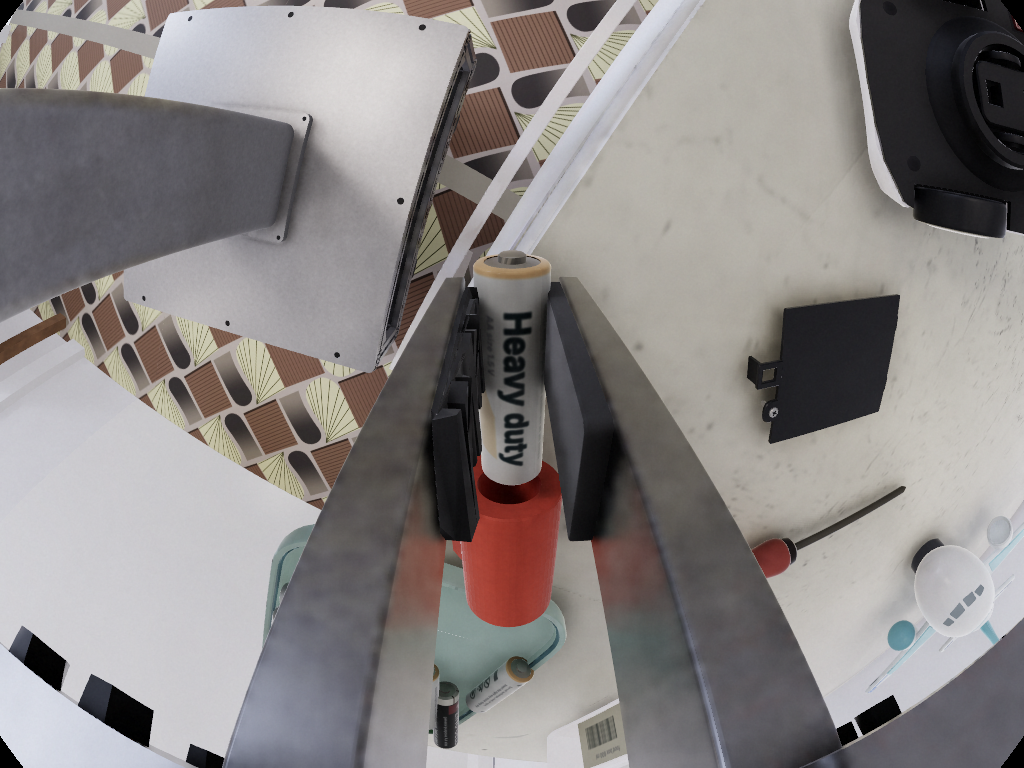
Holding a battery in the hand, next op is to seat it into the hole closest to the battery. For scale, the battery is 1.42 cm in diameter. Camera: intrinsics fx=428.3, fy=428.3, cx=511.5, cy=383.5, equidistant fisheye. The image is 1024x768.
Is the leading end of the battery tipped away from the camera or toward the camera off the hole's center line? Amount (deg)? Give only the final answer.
5° away
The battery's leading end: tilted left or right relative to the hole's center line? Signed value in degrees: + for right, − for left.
0
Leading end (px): (511,466)
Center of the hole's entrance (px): (509,483)
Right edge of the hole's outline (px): (541,483)
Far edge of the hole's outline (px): (509,464)
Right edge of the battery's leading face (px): (541,466)
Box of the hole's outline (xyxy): [477, 464, 541, 504]
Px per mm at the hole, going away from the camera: 2.5
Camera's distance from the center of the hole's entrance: 10.6 cm
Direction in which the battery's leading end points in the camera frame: [0.00, 0.86, 0.51]
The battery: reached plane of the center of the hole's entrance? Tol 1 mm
No
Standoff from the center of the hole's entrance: 5.1 mm
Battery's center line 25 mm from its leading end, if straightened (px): (512,370)
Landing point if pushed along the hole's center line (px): (511,483)
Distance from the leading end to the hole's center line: 0.6 mm
